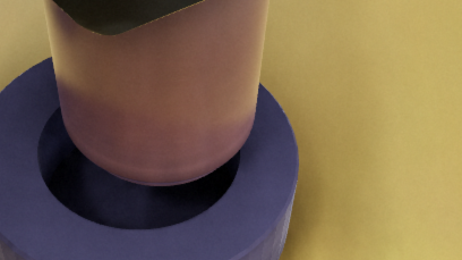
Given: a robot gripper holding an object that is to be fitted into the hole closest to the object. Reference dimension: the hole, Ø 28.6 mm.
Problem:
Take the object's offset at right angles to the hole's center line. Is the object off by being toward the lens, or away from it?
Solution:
Away from the lens, 4.7 mm.
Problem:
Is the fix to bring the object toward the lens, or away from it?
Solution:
Toward the lens, 4.7 mm.
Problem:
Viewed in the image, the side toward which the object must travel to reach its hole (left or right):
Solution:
Left
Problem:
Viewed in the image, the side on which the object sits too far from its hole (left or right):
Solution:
Right
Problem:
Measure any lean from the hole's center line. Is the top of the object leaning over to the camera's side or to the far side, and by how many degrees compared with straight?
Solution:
To the camera's side, 3.7 degrees.
